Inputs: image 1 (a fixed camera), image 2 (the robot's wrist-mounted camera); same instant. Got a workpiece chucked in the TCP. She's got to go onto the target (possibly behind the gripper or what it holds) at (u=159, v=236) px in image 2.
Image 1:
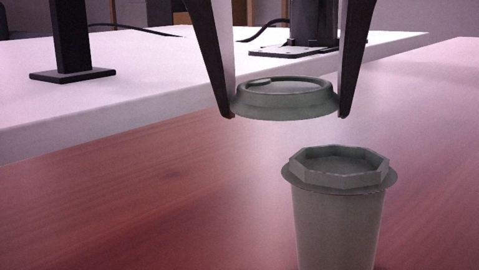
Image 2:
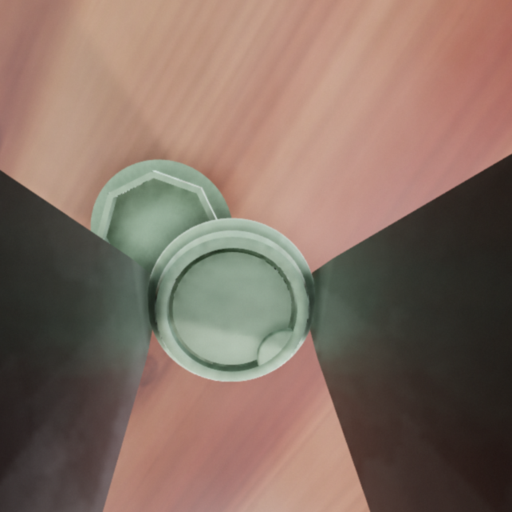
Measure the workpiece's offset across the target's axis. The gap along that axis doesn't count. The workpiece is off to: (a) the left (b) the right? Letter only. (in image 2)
b

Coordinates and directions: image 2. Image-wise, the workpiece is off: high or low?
Low

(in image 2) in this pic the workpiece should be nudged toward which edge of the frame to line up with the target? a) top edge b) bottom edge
a
